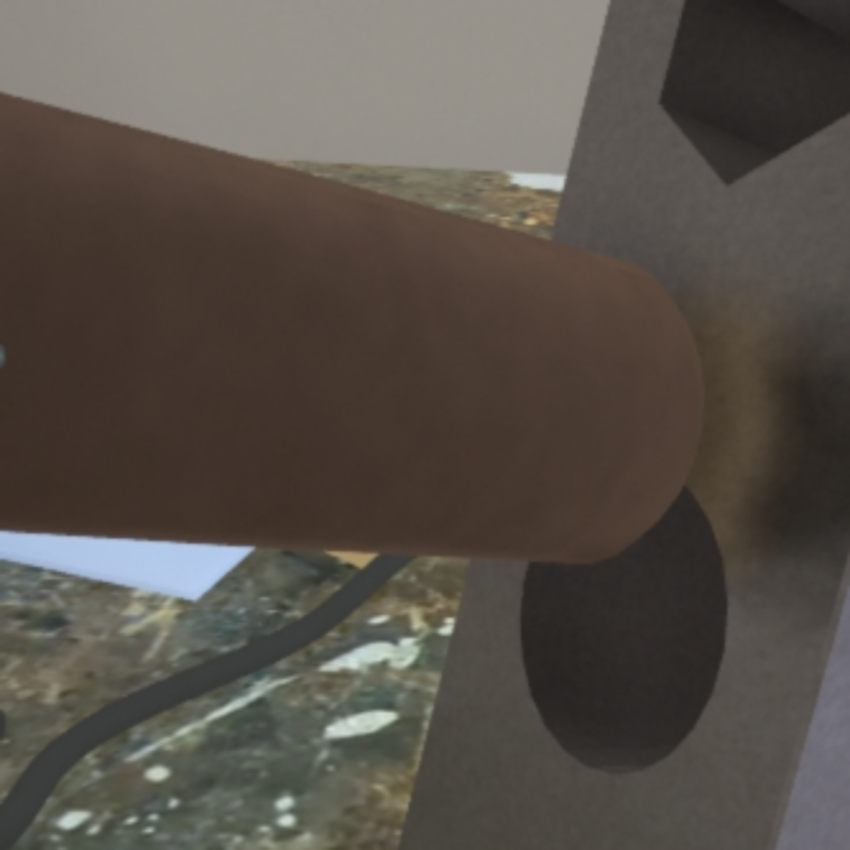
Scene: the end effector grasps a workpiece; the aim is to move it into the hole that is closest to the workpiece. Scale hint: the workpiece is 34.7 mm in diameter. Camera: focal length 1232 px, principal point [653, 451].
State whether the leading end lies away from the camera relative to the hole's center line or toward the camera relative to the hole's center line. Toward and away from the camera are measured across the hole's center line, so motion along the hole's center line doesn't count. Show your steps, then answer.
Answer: Leading end at [612, 414], hole at [614, 613]
Gap along the axis ≈ 5.0 mm
Pushed straight in, it lands at [644, 421]
Its miss has a component of 5.4 px toward the camera
Scale that way ≈ 5.58 px/mm
Offset = 5.4 / 5.58 = 1.0 mm
Final answer: toward
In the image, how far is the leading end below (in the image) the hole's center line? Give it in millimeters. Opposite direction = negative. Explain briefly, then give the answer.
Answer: Leading end at [612, 414], hole at [614, 613]
Gap along the axis ≈ 5.0 mm
Pushed straight in, it lands at [644, 421]
Its miss has a component of 194.7 px up in the image
Scale that way ≈ 8.44 px/mm
Offset = 194.7 / 8.44 = 23.1 mm
Final answer: -23.1
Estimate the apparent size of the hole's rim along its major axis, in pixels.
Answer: 316 px
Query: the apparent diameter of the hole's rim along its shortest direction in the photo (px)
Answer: 206 px
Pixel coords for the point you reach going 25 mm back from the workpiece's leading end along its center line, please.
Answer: [429, 385]
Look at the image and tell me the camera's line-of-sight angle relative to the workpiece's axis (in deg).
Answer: 49°
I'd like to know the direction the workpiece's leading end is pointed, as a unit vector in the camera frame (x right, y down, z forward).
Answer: [0.73, 0.10, 0.68]
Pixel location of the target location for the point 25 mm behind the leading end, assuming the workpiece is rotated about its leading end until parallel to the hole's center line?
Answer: [429, 378]
